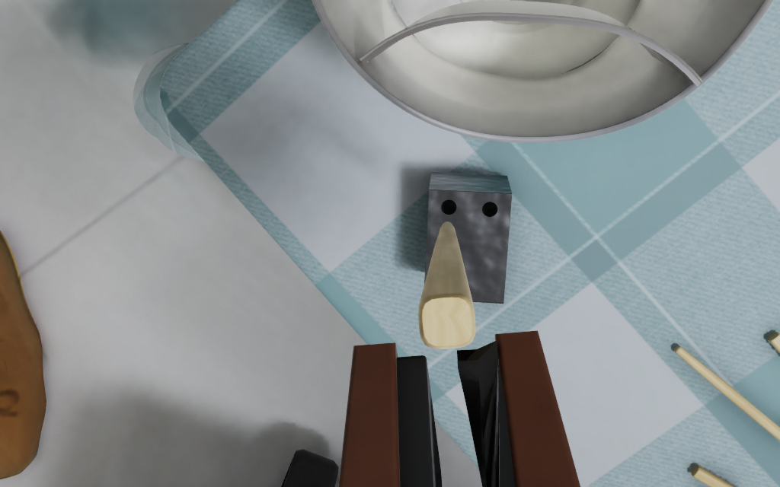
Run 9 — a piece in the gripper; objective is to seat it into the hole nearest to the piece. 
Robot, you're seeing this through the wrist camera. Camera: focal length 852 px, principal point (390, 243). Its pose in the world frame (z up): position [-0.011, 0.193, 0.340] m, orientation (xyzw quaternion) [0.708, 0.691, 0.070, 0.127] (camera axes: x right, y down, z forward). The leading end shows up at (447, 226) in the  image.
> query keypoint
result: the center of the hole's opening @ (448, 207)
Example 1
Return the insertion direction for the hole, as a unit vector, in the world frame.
[0.00, 0.00, -1.00]
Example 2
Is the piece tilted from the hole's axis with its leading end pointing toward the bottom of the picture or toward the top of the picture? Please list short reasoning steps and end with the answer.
Leading end at (447, 226)
50 mm back along its center line: (447, 234)
If it were straight, that would be at (445, 273)
The difference has a component of 37.8 px toward the top of the picture
At about 3.5 px/mm, that's 37.8 / 3.5 = 10.8 mm
Its tail end leans asin(10.8 / 50) = 12° that way, so its leading end points toward the bottom of the picture
Answer: Down
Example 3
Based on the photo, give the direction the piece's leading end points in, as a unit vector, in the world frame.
[0.22, -0.01, -0.98]
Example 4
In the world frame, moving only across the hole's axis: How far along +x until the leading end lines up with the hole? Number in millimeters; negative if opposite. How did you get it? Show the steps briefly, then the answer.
Move right ≈ 0.2 mm, along [0.04, 1.00, 0.00]
Move toward the bottom of the picture ≈ 1.5 mm, along [1.00, -0.04, 0.00]
x: 0.2 × 0.04 + 1.5 × 1.0 = 1.5 mm
Answer: 1.5
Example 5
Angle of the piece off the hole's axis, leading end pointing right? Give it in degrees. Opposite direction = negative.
0
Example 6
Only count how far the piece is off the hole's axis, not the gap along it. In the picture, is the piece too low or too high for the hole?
It's too high in the picture.
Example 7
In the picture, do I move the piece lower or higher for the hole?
Move it lower in the picture.
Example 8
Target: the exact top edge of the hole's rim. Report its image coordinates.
(449, 199)
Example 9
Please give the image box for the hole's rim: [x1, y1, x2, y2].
[441, 199, 456, 214]
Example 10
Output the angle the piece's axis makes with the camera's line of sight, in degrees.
2
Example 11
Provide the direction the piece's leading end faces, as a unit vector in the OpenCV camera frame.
[0.07, -0.06, 1.00]
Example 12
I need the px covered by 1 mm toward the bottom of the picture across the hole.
2.6
